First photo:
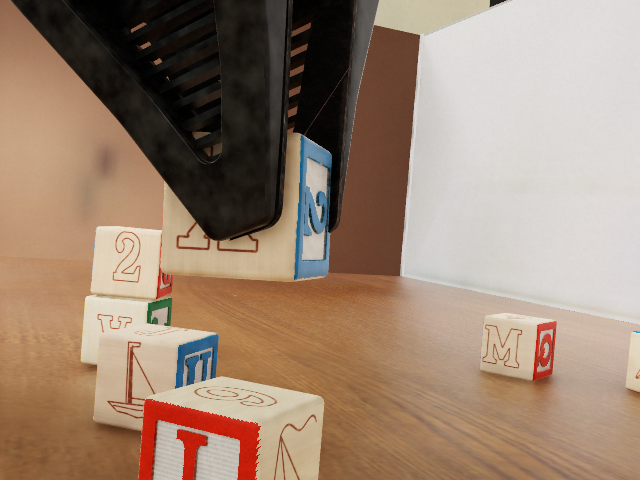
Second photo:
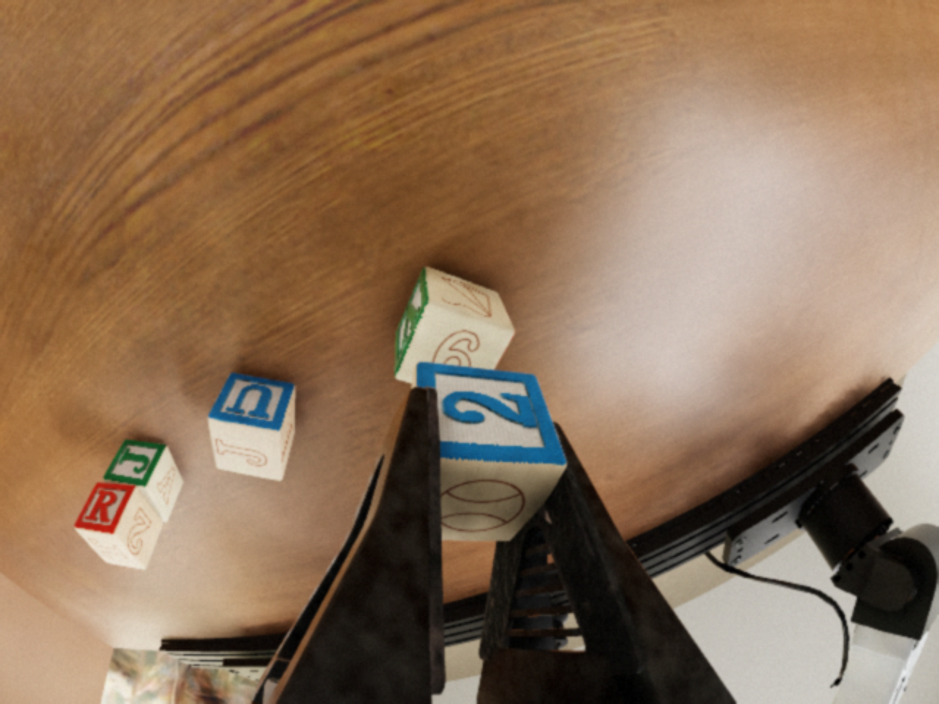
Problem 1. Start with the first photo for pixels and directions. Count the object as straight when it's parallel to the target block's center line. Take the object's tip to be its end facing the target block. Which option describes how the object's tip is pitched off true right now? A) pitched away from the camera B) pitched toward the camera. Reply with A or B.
B
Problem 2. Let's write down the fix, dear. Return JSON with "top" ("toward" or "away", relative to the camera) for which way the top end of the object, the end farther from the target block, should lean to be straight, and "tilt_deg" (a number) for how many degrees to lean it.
{"top": "toward", "tilt_deg": 2}
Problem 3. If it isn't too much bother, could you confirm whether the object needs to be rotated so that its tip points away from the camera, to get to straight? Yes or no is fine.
Yes
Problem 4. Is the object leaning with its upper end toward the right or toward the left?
Its upper end is leaning toward the left.
